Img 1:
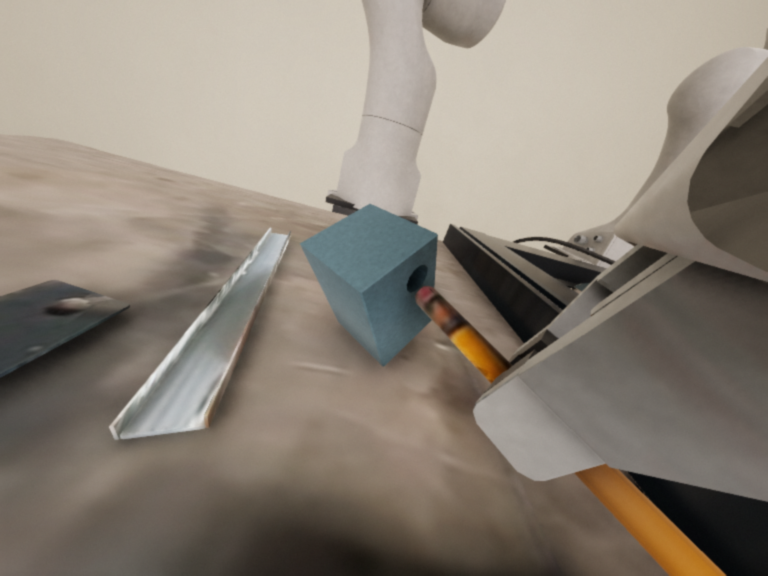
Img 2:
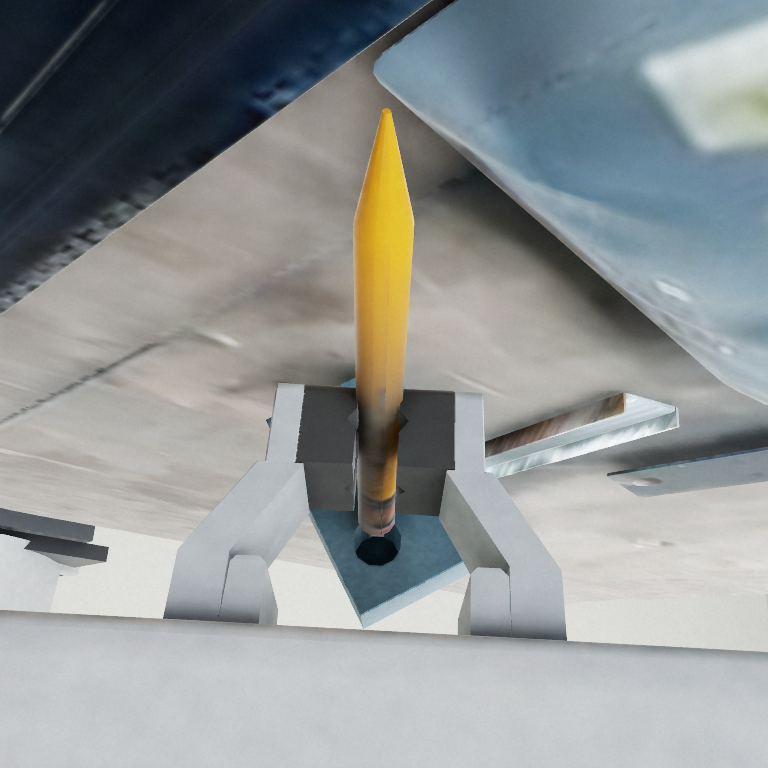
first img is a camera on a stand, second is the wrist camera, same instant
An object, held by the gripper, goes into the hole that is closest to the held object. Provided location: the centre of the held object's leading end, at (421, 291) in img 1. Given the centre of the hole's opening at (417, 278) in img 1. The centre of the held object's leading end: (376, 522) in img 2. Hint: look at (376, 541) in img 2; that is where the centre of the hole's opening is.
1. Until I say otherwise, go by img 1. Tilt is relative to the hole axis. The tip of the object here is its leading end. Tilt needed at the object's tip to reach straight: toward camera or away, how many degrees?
Away, 6°

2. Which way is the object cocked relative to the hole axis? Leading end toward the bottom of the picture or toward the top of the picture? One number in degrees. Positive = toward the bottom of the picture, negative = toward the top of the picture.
-12

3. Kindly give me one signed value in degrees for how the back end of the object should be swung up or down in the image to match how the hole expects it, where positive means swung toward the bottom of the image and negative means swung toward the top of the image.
-12°

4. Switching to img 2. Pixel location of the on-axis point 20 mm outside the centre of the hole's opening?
(376, 523)

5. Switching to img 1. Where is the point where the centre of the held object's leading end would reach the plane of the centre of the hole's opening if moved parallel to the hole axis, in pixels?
(414, 287)

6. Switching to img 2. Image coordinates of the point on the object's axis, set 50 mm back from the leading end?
(379, 399)

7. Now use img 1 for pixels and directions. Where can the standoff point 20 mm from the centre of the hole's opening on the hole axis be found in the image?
(466, 309)

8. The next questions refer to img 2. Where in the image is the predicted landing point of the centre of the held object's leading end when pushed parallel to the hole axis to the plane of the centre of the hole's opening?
(376, 525)

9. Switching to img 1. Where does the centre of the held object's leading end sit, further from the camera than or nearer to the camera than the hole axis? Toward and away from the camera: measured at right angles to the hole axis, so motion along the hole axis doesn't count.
further

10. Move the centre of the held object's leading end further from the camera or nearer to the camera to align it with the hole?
nearer

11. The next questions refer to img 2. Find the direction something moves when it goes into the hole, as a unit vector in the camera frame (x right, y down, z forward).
[0.00, 0.36, 0.93]

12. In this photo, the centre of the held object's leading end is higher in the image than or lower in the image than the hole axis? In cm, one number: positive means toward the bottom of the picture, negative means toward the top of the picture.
-0.36
